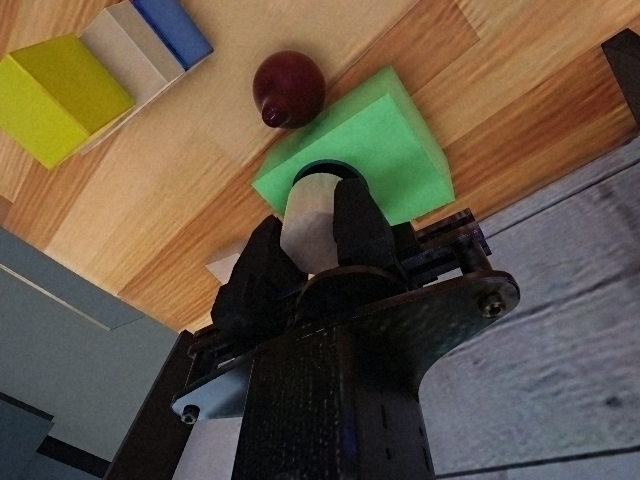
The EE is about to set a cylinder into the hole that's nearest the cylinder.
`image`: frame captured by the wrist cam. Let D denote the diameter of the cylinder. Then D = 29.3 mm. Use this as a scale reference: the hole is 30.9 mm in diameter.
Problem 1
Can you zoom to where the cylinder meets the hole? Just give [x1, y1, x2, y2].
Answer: [280, 130, 410, 260]
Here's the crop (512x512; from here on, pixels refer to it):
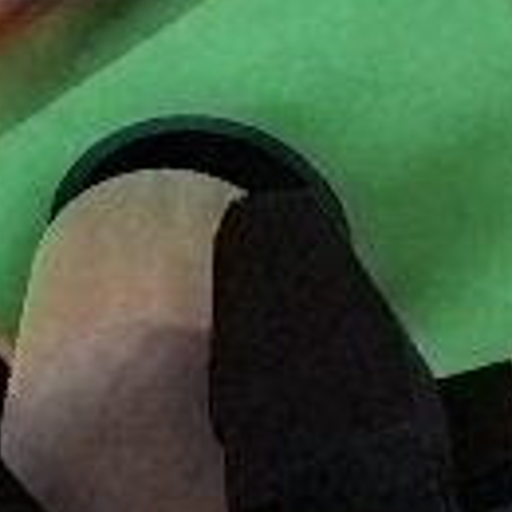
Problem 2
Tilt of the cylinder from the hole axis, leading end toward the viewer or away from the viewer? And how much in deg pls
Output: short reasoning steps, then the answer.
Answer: If it were straight, the cylinder would be seen about 36° from end-on
It's seen about 31° from end-on
Its back end leans 36 - 31 = 5° toward the viewer, so its leading end points away from the viewer
Answer: Away, 5°
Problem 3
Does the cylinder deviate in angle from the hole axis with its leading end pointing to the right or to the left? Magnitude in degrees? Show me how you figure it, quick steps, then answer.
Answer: Leading end at (166, 288)
30 mm back along its center line: (157, 456)
If it were straight, that would be at (116, 471)
The difference has a component of 35.8 px to the right
At about 10.79 px/mm, that's 35.8 / 10.79 = 3.3 mm
Its back end leans asin(3.3 / 30) = 6° that way, so its leading end points to the left
Answer: Left, 6°
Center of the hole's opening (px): (198, 253)
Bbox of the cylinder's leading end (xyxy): [31, 166, 300, 398]
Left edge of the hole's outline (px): (65, 218)
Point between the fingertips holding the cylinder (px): (163, 357)
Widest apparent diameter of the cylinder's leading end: 270 px
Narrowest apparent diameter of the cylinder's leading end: 232 px
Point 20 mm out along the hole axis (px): (171, 361)
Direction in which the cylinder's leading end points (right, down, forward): [0.03, -0.59, 0.80]
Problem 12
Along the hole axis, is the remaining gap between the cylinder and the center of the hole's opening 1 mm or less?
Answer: No
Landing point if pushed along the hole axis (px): (176, 251)
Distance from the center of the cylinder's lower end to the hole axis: 2.5 mm
